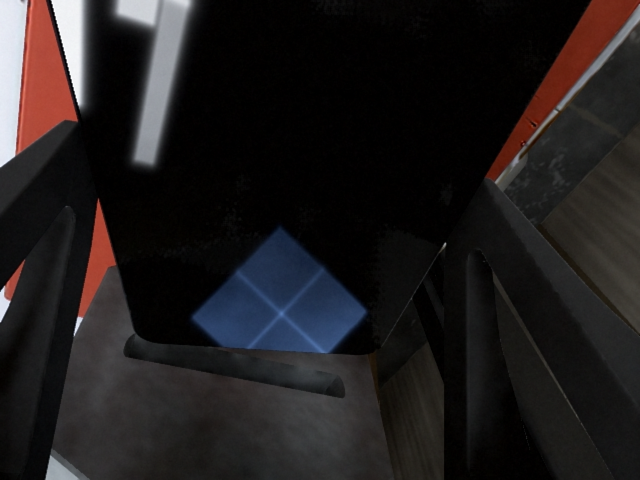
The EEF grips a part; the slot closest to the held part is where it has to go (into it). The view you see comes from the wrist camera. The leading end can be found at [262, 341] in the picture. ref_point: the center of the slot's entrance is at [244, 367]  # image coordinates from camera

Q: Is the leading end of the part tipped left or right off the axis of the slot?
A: right
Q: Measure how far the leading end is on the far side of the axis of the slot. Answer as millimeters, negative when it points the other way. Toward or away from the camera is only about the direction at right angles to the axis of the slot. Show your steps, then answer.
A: Leading end at [262, 341], slot at [244, 367]
Gap along the axis ≈ 17.5 mm
Pushed straight in, it lands at [245, 372]
Its miss has a component of 4.2 px closer to the camera
Scale that way ≈ 2.36 px/mm
Offset = 4.2 / 2.36 = 1.8 mm
=> -1.8
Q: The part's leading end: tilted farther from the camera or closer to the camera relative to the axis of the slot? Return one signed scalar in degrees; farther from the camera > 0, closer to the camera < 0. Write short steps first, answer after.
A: If it were straight, the part would be seen about 43° from end-on
It's seen about 29° from end-on
Its tail end leans 43 - 29 = 14° closer to the camera, so its leading end points farther from the camera
=> 14
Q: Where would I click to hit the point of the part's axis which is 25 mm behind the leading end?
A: [270, 298]
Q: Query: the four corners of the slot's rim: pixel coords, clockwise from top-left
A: [130, 330], [342, 375], [346, 399], [120, 356]
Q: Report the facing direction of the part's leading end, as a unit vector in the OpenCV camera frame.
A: [-0.19, 0.68, 0.71]
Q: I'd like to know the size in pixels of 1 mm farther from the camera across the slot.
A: 2.3
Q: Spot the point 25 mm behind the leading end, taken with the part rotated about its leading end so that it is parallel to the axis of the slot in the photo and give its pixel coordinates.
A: [292, 291]
